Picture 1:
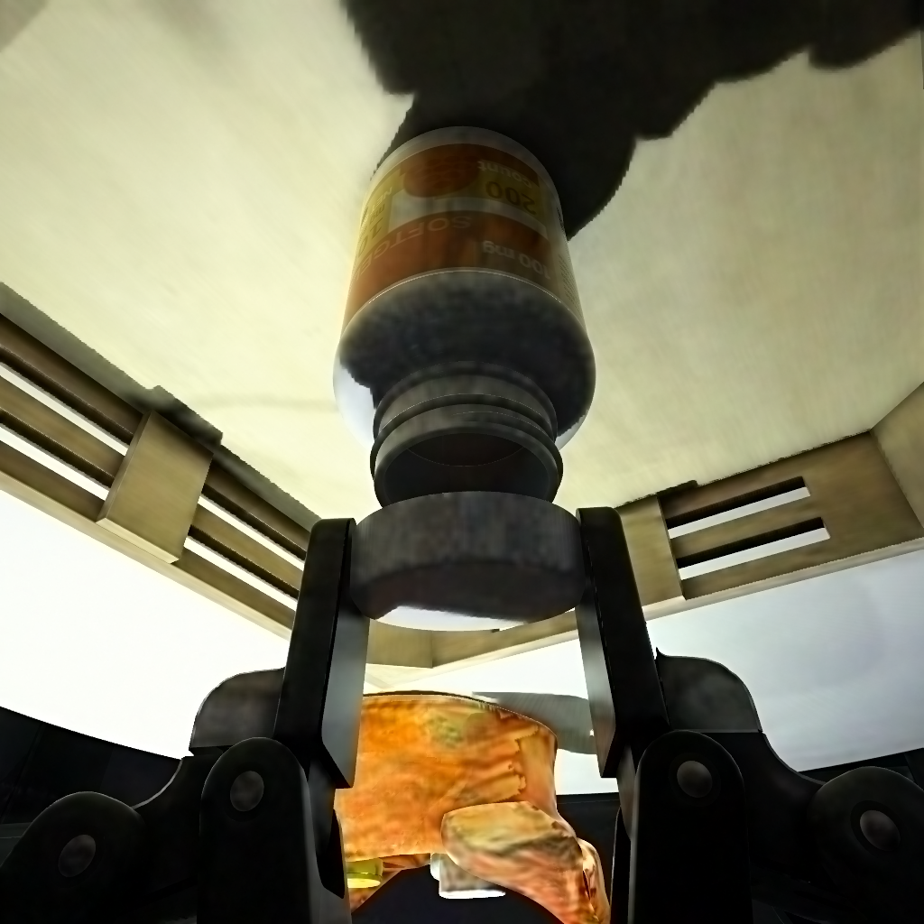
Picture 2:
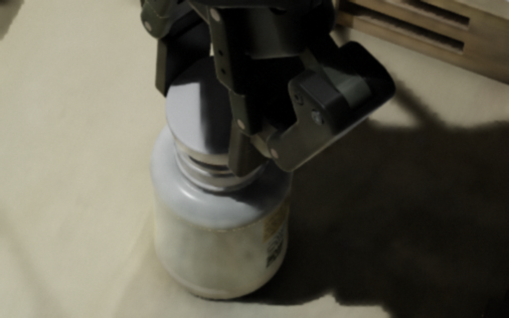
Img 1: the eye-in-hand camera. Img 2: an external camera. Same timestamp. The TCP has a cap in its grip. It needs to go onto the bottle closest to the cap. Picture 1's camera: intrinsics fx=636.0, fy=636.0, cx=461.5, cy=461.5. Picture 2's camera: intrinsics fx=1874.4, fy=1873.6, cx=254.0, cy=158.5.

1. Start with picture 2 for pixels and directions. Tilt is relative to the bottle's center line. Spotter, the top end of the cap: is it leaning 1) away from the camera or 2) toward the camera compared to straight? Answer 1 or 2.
2
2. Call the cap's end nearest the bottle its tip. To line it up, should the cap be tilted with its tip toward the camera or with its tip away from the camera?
Tilt it 8.1° with its tip toward the camera.
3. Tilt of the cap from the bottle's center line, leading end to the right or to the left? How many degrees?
8.8° right
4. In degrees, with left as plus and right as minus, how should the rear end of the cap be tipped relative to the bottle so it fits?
-8.8°
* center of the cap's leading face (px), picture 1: (466, 541)
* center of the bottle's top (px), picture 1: (466, 490)
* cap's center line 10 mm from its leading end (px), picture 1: (468, 596)
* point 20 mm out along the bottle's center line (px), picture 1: (467, 583)
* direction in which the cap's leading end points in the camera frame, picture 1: [-0.03, -0.88, 0.48]
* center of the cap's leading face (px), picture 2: (222, 114)
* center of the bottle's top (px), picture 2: (221, 130)
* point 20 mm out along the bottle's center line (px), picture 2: (222, 104)
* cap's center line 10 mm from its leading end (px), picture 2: (218, 104)
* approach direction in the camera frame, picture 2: [-0.02, 0.47, 0.88]
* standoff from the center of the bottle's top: 11.6 mm
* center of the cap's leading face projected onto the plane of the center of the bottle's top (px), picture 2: (222, 129)
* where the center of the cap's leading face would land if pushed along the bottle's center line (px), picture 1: (465, 489)
